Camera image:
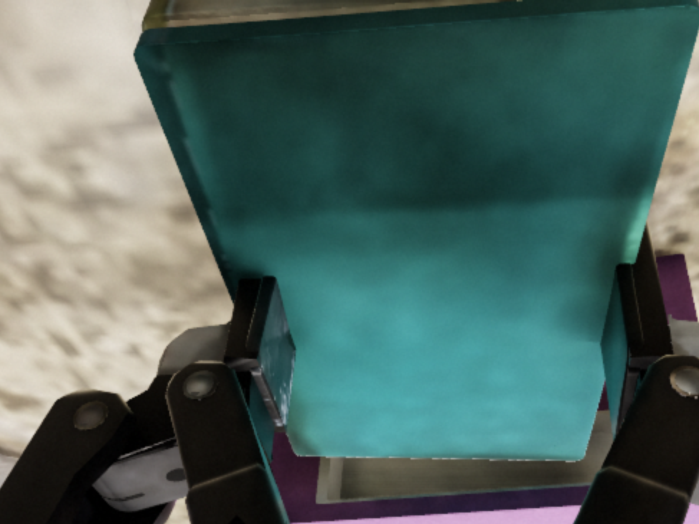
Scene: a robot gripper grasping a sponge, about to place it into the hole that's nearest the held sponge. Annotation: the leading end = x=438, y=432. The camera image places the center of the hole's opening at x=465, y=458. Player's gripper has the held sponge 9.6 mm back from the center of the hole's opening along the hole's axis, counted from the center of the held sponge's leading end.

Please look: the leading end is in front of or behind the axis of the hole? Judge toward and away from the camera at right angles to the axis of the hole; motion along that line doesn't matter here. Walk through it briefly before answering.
Leading end at x=438, y=432, hole at x=465, y=458
Gap along the axis ≈ 9.6 mm
Pushed straight in, it lands at x=445, y=449
Its miss has a component of 15.9 px away from the viewer
Scale that way ≈ 3.21 px/mm
Offset = 15.9 / 3.21 = 5.0 mm
Answer: Behind
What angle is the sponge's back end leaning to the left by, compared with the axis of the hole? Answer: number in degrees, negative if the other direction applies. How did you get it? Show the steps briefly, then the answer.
Leading end at x=438, y=432
50 mm back along its center line: x=429, y=308
If it were straight, that would be at x=385, y=316
The difference has a component of 43.7 px to the right
At about 4.86 px/mm, that's 43.7 / 4.86 = 9.0 mm
Its back end leans asin(9.0 / 50) = 10° that way, so its leading end points to the left
Answer: -10
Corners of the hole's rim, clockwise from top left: x=332, y=439, x=613, y=412, x=621, y=480, x=326, y=501
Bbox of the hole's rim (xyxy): [326, 412, 621, 501]
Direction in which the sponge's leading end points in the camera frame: [0.12, 0.53, 0.84]
